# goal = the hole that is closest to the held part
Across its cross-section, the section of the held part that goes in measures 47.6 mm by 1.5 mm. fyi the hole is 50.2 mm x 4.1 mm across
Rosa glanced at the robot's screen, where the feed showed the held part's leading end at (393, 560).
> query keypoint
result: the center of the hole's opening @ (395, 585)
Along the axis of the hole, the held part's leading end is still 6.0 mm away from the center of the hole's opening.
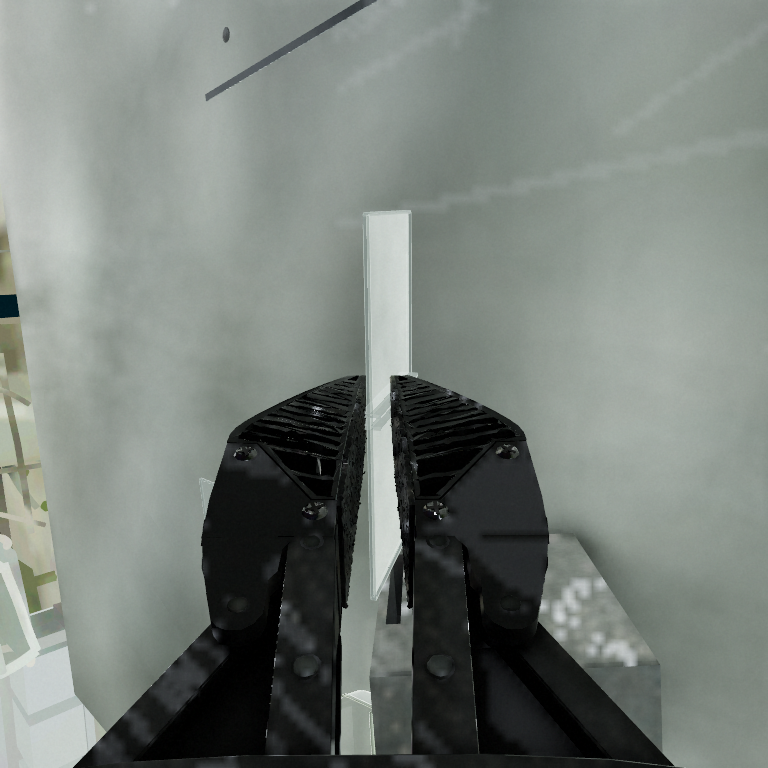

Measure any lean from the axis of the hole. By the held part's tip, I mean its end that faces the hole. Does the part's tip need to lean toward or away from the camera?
It needs to lean toward the camera.
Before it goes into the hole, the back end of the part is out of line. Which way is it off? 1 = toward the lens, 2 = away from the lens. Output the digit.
1
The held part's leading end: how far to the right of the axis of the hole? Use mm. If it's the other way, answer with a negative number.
-0.2
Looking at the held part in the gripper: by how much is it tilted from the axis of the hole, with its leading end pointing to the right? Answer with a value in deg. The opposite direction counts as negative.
-3.4
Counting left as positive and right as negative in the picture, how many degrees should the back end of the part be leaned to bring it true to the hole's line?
3.4°
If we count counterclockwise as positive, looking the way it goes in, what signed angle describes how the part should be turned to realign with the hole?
12.4°
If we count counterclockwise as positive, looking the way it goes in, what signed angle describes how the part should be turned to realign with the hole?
12.4°
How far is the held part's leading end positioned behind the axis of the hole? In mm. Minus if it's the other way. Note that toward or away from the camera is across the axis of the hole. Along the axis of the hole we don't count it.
5.1
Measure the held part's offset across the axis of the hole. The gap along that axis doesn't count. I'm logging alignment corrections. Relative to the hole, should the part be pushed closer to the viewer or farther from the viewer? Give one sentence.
It should be pushed closer to the viewer.
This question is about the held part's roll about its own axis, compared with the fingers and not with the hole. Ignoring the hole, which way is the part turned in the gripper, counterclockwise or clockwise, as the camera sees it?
It's turned clockwise in the gripper.
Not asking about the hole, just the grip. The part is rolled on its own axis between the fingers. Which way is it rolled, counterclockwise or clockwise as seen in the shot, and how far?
Clockwise, 14.9°
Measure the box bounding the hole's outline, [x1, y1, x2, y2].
[385, 554, 404, 624]
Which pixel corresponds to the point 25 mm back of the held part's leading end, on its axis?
(392, 488)
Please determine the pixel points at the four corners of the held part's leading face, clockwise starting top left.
(407, 526), (411, 526), (375, 602), (370, 601)
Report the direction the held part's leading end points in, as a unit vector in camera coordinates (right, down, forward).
[0.01, 0.97, 0.26]
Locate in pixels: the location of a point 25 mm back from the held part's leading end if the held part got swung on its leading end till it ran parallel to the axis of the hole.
(387, 484)
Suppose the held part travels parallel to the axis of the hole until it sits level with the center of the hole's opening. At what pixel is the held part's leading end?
(394, 578)
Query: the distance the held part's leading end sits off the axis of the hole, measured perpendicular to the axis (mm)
5.1 mm
